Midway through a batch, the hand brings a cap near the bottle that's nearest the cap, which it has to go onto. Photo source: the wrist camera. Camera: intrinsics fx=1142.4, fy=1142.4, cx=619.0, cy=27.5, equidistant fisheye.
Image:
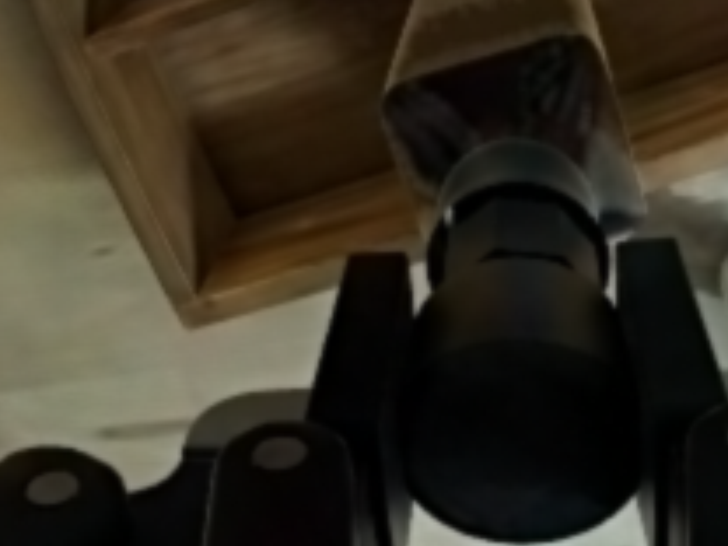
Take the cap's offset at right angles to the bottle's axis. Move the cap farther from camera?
Yes
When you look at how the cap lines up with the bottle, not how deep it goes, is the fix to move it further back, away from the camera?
Yes
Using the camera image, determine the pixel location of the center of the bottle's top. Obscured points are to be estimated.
(519, 322)
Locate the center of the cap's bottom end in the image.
(518, 352)
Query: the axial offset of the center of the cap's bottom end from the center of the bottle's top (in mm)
9.7 mm
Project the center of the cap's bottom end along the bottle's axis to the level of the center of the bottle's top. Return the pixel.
(517, 312)
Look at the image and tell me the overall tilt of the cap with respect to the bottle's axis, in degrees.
0.4°
